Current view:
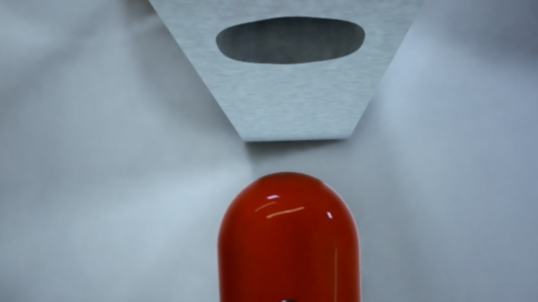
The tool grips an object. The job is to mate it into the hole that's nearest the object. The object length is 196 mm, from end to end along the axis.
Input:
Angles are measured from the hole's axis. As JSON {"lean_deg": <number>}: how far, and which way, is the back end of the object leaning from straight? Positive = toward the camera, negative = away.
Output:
{"lean_deg": -7}
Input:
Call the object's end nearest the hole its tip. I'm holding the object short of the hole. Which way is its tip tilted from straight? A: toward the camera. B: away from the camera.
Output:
A
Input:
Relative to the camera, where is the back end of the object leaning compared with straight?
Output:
Away from the camera
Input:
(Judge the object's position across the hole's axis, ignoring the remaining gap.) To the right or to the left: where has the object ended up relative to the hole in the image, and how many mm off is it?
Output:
To the left, 1.1 mm
